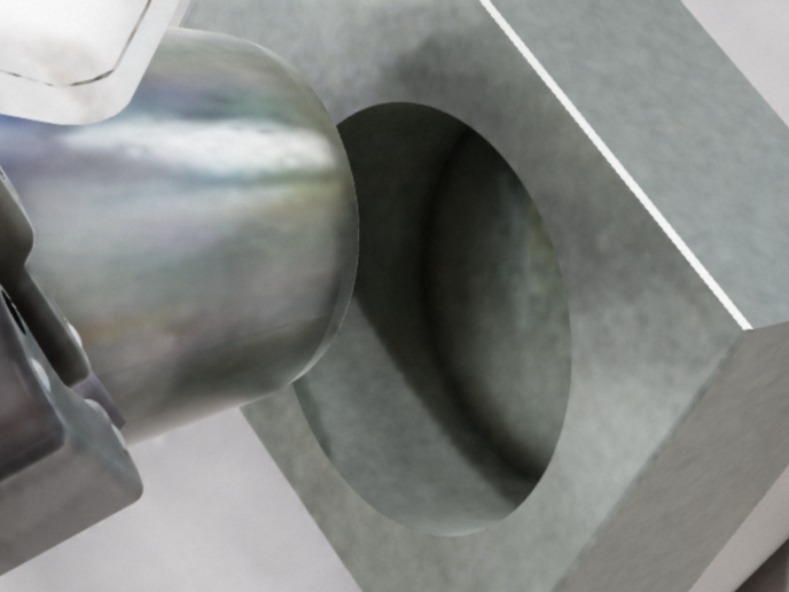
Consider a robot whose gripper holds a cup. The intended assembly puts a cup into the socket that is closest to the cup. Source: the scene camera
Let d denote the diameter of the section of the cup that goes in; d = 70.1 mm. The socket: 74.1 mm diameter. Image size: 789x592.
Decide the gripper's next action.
Swing the cup's rear end 3.1° away from the viewer, pivoting on its leading end. Shift the cup 22.4 mm toward the bottom of the picture and 14.4 mm toward the viewer. Then slide it straight in.
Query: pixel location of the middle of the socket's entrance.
(415, 320)
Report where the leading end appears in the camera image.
(239, 216)
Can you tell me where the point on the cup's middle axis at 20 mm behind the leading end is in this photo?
(145, 227)
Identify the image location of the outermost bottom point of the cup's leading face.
(267, 392)
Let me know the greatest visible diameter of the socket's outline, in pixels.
438
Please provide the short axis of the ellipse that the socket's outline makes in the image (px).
286
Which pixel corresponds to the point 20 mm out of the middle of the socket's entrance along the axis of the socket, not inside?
(324, 338)
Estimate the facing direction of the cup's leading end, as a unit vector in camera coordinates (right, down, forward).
[0.70, -0.12, 0.70]
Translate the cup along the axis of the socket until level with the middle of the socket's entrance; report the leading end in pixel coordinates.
(338, 201)
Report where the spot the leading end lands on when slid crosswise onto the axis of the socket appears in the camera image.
(315, 340)
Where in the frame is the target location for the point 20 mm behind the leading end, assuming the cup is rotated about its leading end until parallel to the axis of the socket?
(142, 230)
